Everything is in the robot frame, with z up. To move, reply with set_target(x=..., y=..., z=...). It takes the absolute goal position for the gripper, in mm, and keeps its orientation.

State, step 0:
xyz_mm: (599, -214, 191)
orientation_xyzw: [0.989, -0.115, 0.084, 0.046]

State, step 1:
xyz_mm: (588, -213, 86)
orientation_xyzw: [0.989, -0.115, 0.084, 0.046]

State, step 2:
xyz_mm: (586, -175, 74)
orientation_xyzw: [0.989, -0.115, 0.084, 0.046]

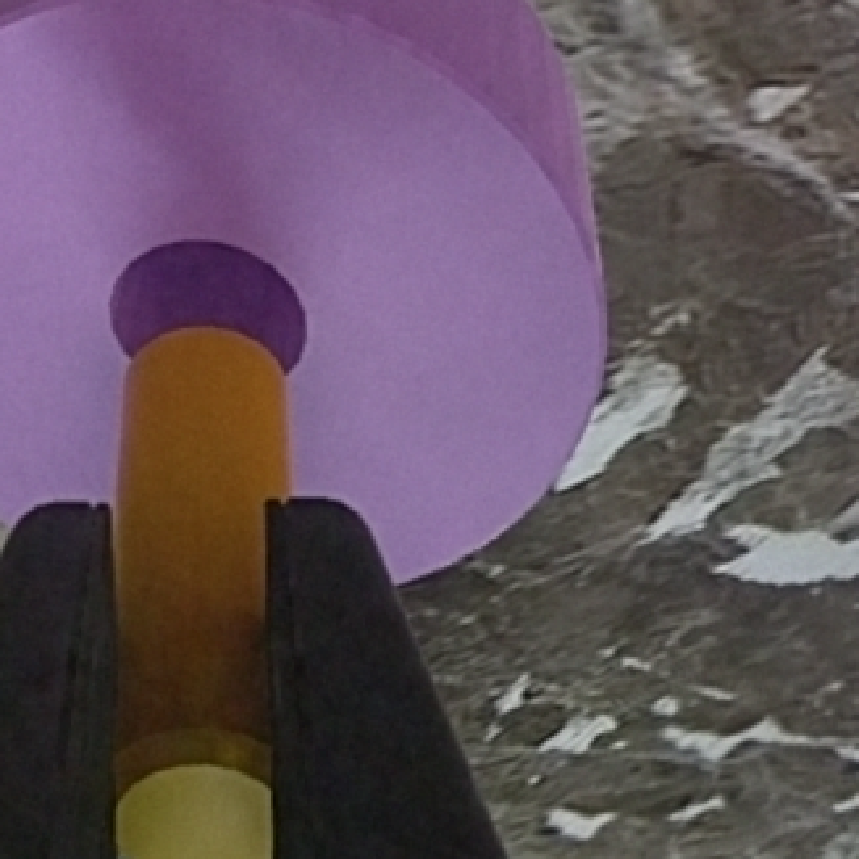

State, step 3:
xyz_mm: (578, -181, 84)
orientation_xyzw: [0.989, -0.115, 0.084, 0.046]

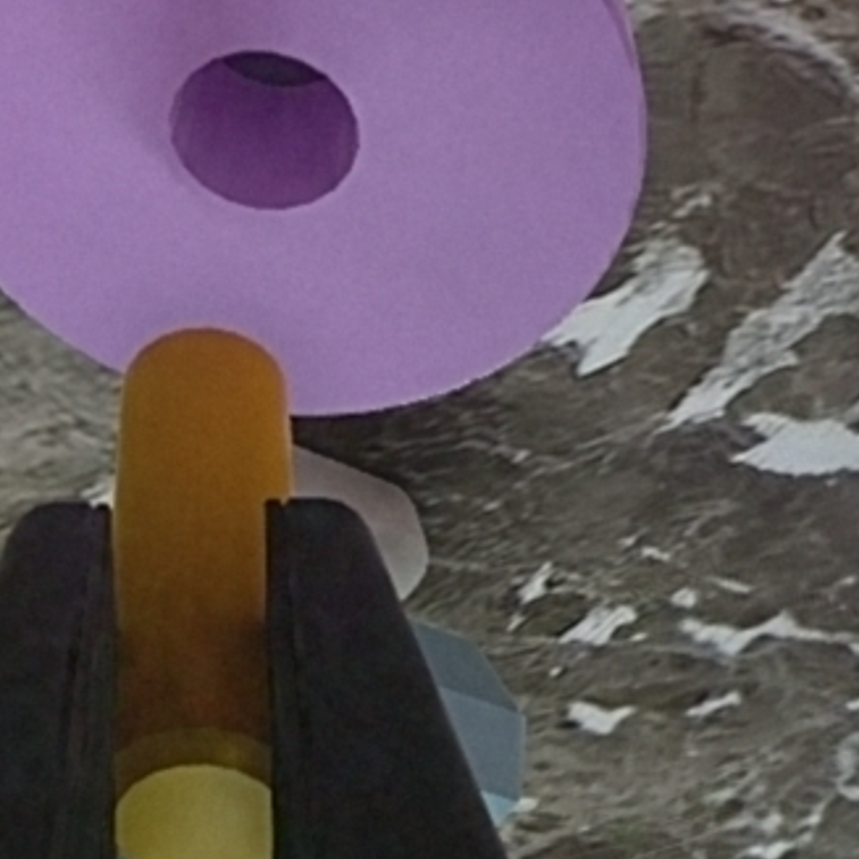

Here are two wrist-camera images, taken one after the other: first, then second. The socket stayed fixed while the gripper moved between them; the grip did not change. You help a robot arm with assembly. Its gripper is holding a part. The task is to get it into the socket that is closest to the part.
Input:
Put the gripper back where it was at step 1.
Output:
set_target(x=588, y=-213, z=86)
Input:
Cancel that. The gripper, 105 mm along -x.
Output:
set_target(x=473, y=-181, z=84)
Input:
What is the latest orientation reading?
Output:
[0.989, -0.115, 0.084, 0.046]
